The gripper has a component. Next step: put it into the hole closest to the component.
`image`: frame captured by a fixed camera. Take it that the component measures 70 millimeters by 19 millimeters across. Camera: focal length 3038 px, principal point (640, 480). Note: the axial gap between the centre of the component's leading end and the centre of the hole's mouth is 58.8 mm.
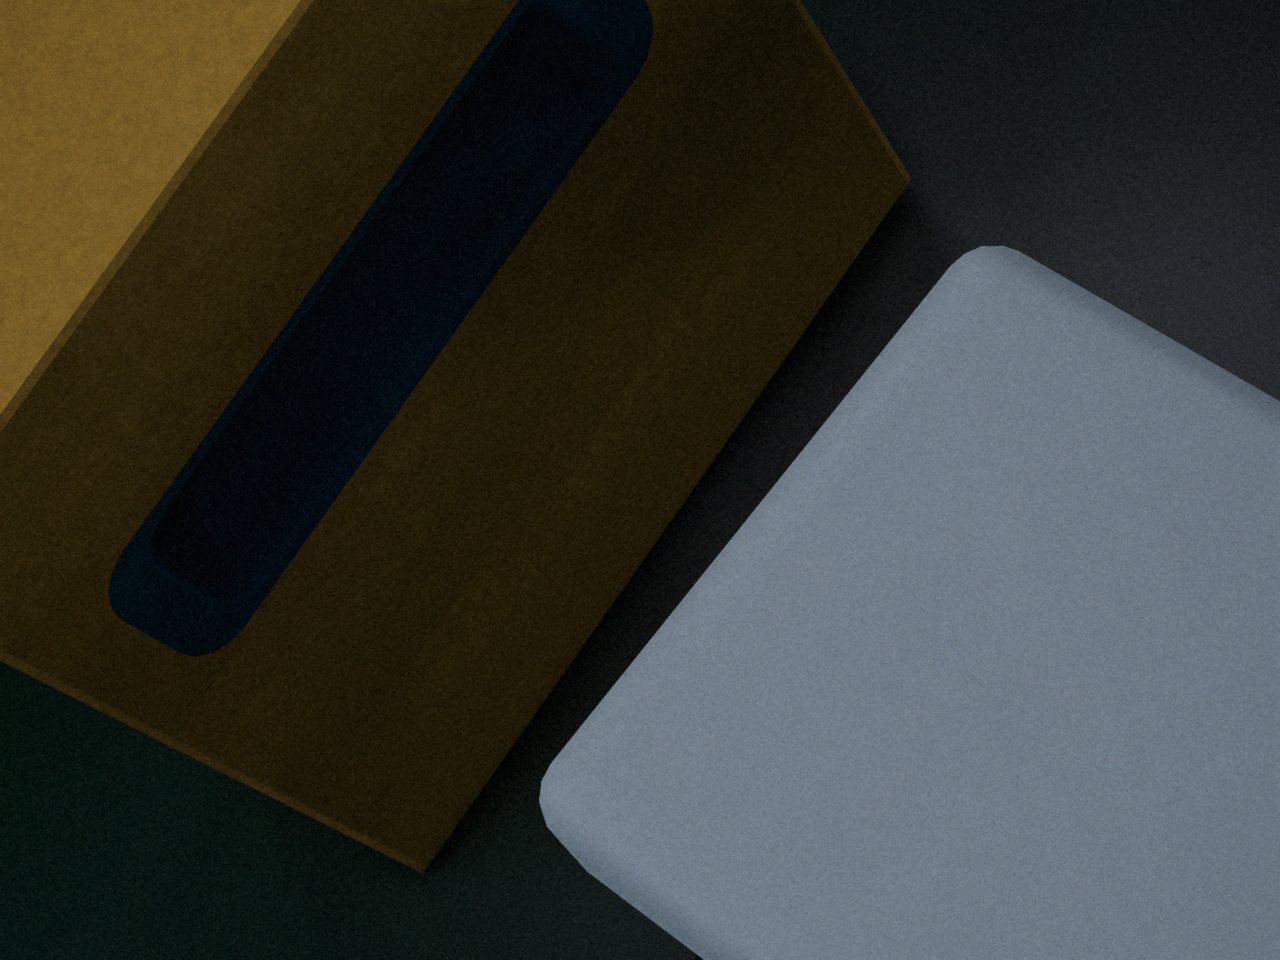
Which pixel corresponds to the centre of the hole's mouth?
(391, 303)

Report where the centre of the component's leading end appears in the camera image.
(767, 535)

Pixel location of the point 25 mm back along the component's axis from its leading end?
(976, 674)

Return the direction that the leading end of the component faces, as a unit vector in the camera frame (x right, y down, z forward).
[-0.74, -0.49, 0.46]

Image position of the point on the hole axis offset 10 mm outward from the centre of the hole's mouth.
(459, 346)

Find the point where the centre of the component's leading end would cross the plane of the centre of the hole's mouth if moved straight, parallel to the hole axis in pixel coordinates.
(328, 252)

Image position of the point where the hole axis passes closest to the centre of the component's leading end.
(815, 577)

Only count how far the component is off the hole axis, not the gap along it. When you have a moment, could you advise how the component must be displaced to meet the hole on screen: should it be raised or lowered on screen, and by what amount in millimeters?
Lowered, 0.9 mm

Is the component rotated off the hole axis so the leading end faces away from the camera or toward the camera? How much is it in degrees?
1 degree away

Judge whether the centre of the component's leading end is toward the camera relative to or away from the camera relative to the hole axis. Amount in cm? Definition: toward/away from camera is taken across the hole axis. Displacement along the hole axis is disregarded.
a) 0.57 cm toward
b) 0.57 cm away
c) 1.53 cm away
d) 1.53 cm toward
d

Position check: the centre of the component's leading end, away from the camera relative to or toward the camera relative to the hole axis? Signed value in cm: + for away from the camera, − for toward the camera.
-1.53

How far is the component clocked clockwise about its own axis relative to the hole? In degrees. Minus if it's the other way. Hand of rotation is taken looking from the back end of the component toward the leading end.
7

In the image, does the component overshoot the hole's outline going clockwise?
Yes.

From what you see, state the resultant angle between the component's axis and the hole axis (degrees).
1
